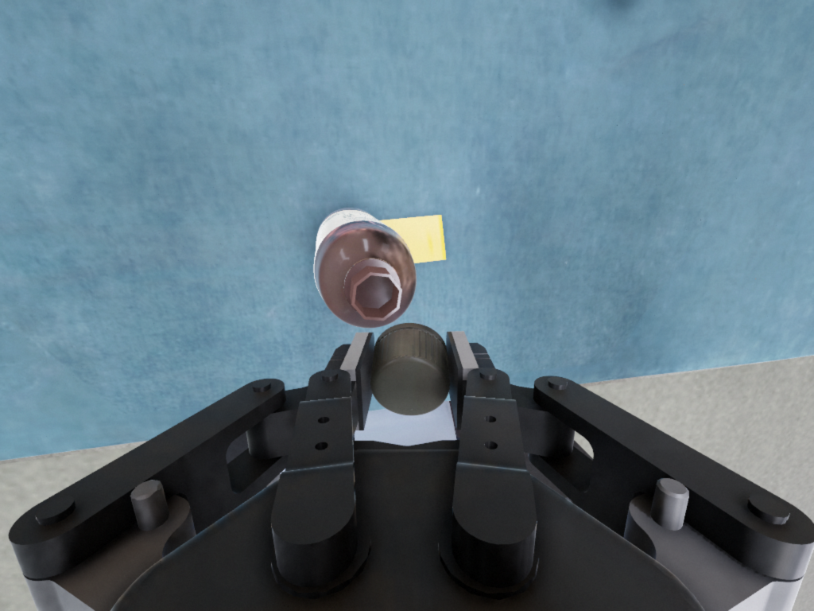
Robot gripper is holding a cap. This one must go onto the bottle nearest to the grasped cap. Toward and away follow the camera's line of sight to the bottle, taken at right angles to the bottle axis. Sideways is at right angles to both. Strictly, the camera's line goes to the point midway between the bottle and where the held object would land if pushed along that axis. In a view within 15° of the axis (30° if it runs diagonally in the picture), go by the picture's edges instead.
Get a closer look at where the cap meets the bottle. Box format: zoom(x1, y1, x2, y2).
zoom(310, 250, 480, 420)
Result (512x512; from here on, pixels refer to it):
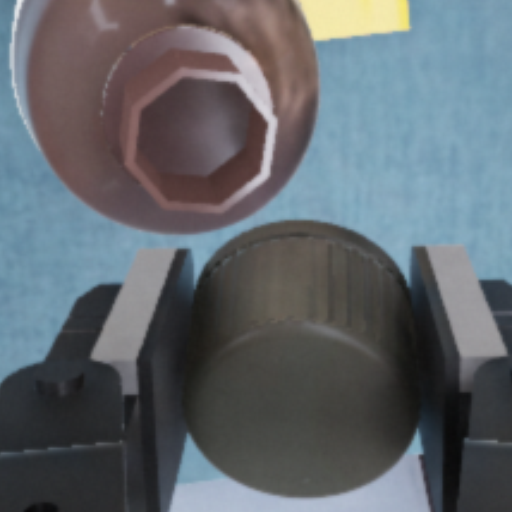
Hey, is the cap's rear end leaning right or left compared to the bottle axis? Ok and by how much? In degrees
Left, 18.7°
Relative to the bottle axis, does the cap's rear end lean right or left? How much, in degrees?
Left, 18.7°
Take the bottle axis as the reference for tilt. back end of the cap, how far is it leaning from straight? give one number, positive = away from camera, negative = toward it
+9.8°
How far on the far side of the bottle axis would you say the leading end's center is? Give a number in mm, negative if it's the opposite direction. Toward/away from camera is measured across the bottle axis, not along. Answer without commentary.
+15.8
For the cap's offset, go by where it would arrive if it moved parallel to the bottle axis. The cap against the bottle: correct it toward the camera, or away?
toward the camera
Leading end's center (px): (302, 312)
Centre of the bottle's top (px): (201, 142)
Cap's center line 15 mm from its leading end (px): (301, 392)
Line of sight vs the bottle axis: 17.3°
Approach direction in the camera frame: [-0.21, -0.29, 0.93]
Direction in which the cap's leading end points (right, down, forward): [0.02, -0.55, 0.83]
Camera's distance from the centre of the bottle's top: 18.5 cm
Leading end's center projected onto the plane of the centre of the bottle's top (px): (252, 219)
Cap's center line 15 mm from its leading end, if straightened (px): (329, 361)
